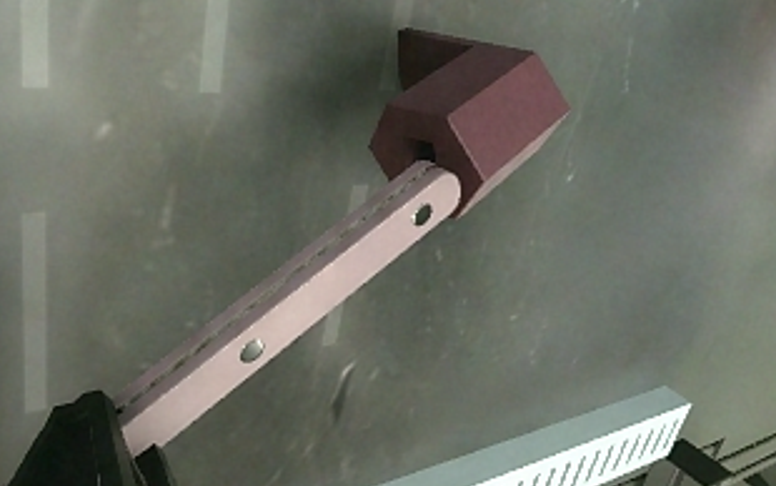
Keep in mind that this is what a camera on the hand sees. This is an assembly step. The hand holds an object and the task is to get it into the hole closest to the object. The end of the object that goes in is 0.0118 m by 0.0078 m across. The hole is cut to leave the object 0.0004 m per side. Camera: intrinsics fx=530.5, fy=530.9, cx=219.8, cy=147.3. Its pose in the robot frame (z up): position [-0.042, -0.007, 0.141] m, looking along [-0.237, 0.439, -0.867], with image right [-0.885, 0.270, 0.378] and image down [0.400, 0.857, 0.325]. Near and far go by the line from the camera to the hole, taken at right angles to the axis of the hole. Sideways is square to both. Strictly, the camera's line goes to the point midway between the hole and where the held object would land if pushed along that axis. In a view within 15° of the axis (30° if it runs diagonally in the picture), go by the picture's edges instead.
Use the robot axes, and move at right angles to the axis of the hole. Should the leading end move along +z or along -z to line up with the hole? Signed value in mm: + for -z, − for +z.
9
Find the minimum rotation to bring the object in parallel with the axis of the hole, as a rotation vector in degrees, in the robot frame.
[2, -10, -11]
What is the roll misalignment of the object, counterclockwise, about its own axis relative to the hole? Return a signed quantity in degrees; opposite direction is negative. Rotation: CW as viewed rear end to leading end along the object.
-2
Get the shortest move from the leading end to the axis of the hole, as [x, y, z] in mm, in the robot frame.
[2.1, 1.1, -9.4]
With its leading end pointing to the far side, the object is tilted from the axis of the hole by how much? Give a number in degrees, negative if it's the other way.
-15
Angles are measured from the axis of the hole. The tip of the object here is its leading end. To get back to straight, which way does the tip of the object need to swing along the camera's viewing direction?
Away from the camera
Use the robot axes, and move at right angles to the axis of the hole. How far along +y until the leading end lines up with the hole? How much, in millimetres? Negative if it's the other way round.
1
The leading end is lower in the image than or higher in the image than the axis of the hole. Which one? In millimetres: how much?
6 mm lower
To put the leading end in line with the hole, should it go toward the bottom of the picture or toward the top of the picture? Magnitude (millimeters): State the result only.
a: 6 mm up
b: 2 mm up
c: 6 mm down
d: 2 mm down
a
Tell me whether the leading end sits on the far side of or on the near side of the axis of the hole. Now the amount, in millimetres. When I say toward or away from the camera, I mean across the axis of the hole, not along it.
7 mm to the near side
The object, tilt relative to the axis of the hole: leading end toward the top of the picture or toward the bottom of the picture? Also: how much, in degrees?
1° up
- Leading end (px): (447, 176)
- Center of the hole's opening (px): (420, 162)
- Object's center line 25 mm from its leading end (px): (361, 244)
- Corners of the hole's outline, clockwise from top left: (402, 135), (433, 143), (438, 189), (407, 179)
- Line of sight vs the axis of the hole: 49°
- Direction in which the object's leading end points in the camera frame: [0.80, -0.57, 0.17]
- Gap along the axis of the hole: 3 mm
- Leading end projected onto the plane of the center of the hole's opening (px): (456, 169)
